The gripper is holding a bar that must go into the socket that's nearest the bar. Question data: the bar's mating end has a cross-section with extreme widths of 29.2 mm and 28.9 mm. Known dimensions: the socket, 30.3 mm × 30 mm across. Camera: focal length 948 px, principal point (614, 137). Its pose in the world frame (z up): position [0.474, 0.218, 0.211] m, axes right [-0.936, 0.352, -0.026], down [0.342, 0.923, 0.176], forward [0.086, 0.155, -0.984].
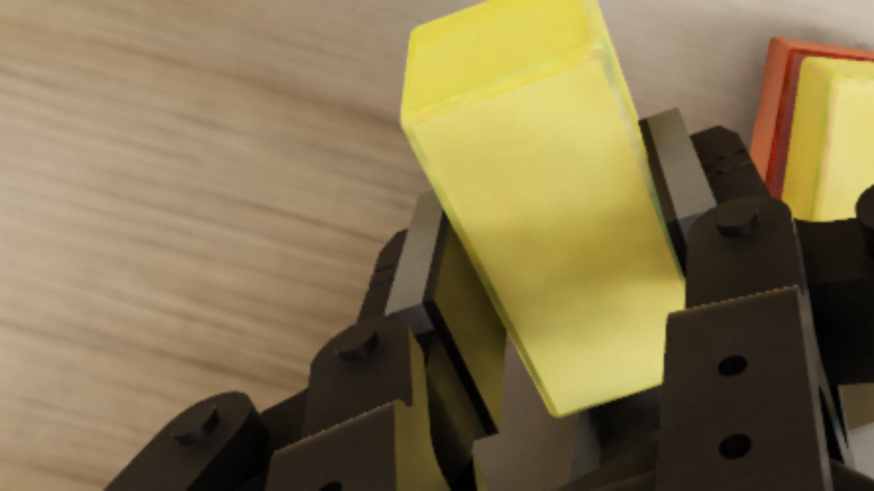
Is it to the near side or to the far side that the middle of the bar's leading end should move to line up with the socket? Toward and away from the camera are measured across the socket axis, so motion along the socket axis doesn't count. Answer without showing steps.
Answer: near side
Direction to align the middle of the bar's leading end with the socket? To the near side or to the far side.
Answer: near side
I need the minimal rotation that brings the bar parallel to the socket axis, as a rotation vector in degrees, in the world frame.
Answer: [22, 0, 2]
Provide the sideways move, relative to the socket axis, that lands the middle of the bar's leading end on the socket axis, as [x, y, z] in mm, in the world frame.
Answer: [-2.1, 0.0, 9.4]
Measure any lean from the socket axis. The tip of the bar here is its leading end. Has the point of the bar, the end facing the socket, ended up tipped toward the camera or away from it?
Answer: Away from it
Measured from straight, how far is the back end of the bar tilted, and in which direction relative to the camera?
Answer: 22°, toward the camera
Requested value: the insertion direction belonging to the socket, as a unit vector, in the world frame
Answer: [0.00, 1.00, 0.00]
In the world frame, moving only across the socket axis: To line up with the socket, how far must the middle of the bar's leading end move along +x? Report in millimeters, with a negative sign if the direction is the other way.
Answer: -2
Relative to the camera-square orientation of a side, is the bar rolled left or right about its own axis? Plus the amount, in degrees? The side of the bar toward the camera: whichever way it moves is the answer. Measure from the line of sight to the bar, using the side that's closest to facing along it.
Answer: left, 8°
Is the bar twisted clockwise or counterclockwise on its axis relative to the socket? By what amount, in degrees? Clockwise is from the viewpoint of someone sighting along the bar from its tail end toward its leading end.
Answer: counterclockwise, 2°
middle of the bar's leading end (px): (625, 335)
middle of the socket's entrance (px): (659, 412)
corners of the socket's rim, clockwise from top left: (581, 400), (737, 348), (756, 427), (568, 489)
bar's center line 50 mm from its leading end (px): (524, 100)
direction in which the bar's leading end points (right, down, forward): [0.30, 0.80, 0.52]
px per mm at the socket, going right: 6.0
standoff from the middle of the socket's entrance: 11 mm
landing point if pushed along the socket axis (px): (647, 391)
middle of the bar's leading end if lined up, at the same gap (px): (636, 352)
